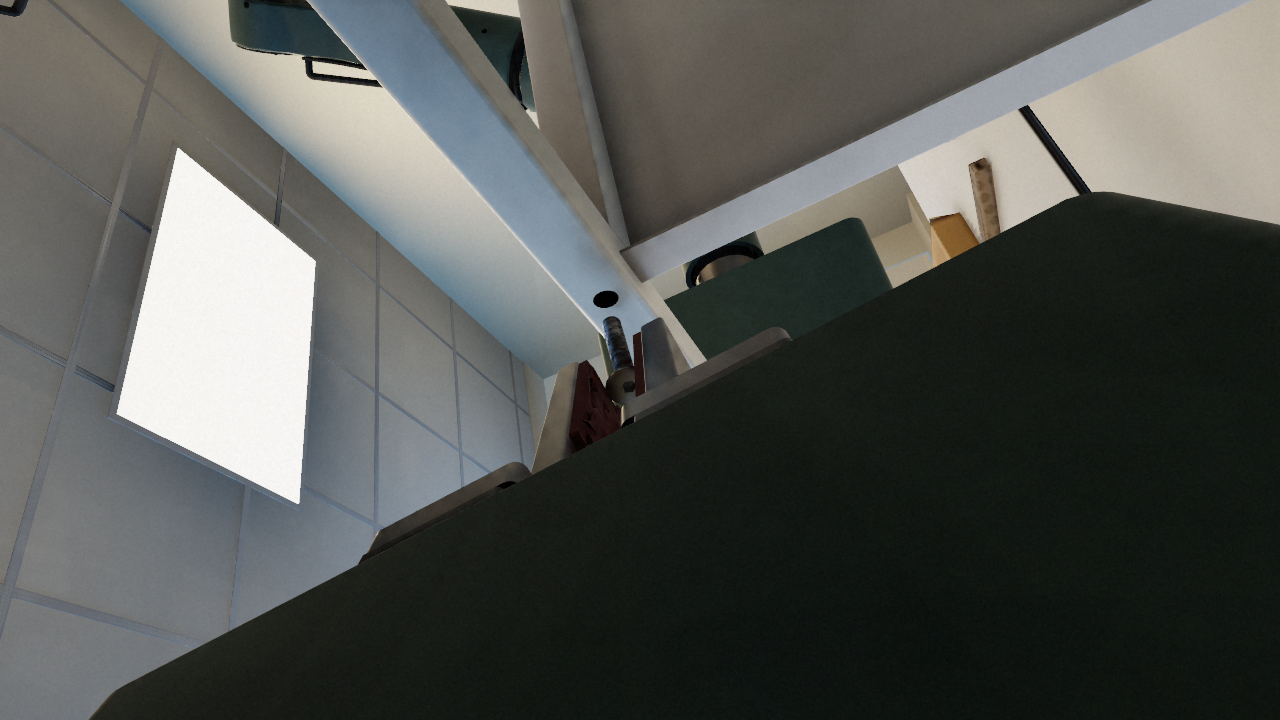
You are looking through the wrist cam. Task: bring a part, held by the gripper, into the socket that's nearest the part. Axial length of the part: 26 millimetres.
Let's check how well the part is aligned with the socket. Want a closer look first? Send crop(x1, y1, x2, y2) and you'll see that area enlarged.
crop(510, 240, 710, 440)
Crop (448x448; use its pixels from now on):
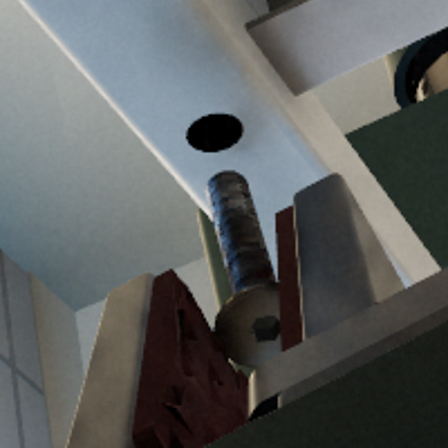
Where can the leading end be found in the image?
(226, 185)
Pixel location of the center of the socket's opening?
(214, 132)
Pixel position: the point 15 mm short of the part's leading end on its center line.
(248, 265)
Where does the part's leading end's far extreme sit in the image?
(229, 203)
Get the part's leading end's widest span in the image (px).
43
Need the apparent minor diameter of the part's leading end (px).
35
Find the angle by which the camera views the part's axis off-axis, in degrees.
35
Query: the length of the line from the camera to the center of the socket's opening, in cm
20.7 cm
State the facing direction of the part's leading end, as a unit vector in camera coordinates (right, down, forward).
[-0.18, -0.59, 0.79]
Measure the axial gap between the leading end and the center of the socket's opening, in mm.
4.5
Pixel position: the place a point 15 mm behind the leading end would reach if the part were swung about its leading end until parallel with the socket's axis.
(248, 293)
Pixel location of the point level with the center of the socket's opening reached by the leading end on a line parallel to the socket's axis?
(219, 155)
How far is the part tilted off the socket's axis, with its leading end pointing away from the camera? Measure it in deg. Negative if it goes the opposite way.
15
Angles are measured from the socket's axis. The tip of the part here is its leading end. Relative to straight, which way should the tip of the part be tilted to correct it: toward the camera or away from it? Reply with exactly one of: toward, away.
toward
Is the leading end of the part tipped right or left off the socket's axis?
Left
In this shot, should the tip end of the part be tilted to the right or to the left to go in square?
It should be tilted to the right.
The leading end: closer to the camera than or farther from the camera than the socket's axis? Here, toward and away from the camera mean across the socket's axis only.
Farther
